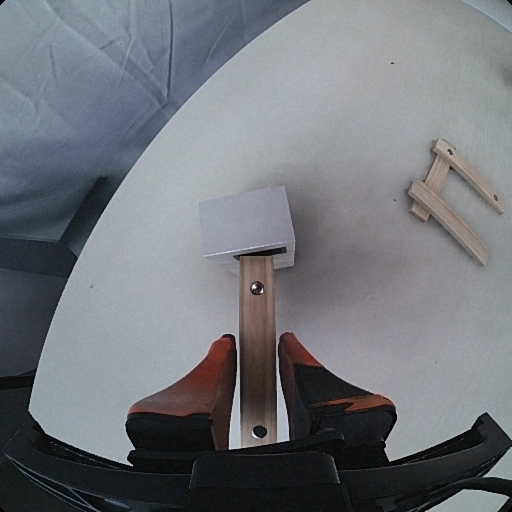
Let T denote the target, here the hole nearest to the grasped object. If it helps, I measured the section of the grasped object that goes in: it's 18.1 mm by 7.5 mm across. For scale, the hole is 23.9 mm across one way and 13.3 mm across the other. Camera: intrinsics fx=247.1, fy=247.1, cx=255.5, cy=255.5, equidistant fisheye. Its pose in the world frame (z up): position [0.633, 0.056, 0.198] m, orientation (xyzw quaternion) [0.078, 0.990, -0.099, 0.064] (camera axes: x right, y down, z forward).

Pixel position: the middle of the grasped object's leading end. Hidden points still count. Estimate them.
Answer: [256, 258]

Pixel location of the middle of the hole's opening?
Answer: [260, 254]

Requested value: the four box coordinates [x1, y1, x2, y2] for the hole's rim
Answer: [237, 247, 282, 259]

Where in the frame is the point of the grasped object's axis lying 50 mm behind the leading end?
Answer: [257, 350]

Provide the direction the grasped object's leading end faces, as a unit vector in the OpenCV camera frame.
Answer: [-0.01, -0.93, 0.36]

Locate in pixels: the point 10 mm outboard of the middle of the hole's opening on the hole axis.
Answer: [263, 271]

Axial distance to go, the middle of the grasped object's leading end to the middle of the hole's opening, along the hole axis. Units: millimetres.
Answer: 1.8 mm

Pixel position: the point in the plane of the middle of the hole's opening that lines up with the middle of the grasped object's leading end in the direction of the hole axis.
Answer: [255, 254]

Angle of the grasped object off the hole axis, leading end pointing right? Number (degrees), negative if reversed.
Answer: 6.9

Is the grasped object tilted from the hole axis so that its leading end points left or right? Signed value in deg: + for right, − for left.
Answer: 6.9

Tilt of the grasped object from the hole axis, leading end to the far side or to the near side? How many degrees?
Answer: Far side, 9.3°

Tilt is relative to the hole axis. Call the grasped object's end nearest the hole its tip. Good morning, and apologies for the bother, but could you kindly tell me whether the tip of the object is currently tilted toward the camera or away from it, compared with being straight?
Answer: Away

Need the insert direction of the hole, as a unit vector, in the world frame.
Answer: [0.00, -1.00, 0.00]

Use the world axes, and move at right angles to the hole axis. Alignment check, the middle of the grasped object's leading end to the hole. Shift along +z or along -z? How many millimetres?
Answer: Can't tell exactly from this view: probably between 4.0 mm -z and 6.0 mm +z. A closer look or another angle would help.

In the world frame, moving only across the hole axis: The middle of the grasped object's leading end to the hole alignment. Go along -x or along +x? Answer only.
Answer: -x

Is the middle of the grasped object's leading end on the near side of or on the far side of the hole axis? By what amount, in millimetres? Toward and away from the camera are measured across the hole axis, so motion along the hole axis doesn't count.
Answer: Hard to tell from this view: somewhere between 8.0 mm to the near side and 3.0 mm to the far side. I'd look again from closer, or from another side.

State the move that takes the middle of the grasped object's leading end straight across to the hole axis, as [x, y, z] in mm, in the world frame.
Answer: [-2.7, 0.0, -0.1]

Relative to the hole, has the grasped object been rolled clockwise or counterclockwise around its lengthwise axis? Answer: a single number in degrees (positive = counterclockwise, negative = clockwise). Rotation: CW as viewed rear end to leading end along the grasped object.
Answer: -11.1

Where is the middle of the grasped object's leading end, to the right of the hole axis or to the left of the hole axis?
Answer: Left

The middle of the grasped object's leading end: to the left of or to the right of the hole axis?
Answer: Left
